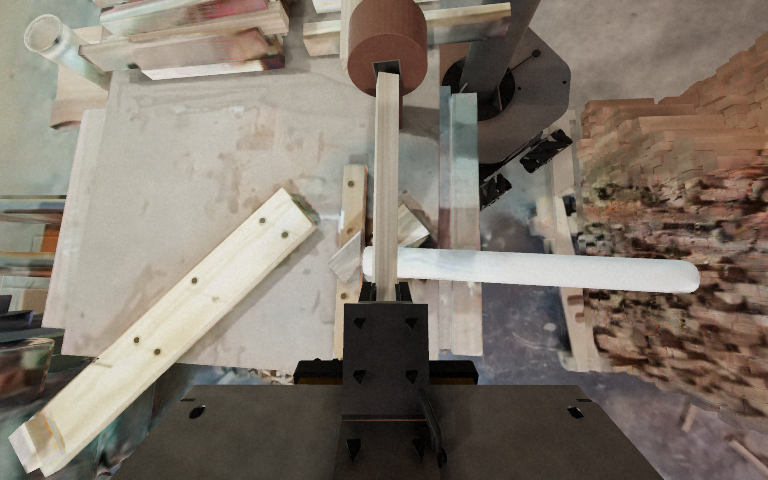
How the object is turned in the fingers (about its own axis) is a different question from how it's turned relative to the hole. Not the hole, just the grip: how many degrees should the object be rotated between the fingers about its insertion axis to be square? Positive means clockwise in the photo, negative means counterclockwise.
-10°

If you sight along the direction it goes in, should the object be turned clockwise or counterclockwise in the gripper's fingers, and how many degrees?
Counterclockwise, 10 degrees

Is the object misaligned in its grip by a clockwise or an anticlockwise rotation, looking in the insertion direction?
Clockwise

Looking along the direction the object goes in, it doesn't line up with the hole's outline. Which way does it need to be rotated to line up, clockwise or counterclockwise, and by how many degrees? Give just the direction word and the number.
counterclockwise 18
